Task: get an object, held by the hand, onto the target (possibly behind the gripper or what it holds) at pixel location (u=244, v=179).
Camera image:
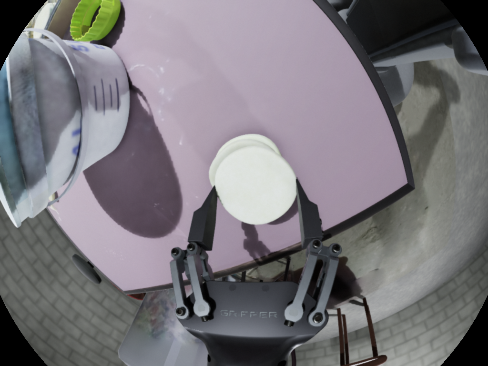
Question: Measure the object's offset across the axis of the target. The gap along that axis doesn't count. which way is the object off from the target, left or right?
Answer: right
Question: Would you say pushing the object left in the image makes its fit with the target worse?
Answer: No
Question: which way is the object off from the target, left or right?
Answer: right
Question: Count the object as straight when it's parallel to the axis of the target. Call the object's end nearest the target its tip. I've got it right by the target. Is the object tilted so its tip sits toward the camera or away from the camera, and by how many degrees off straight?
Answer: Tip away from the camera, 9°
